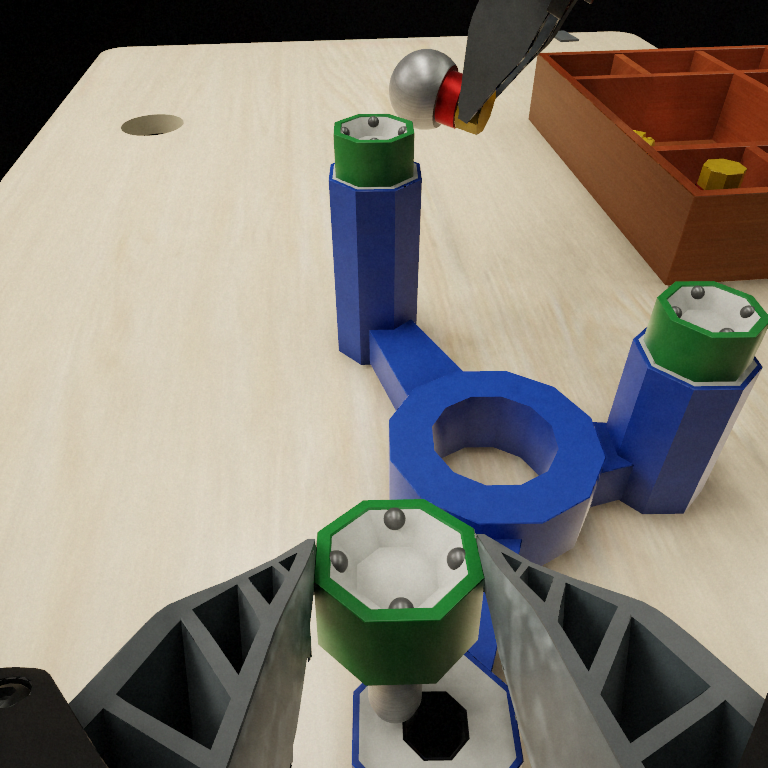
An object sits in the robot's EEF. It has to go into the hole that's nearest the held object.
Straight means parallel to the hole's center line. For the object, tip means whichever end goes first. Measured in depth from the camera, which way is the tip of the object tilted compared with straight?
Toward the camera
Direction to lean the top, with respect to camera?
Toward the camera.
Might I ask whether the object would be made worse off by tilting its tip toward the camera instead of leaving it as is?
Yes
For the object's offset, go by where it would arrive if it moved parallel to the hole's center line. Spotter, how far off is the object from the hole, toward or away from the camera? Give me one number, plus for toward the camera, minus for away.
-2.4 mm
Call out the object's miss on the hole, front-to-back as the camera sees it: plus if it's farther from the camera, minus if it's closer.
+2.4 mm
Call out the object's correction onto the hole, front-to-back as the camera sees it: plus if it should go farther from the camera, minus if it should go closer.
-2.4 mm
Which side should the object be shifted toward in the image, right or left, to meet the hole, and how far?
Right, 9.0 mm
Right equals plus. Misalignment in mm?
-9.0 mm
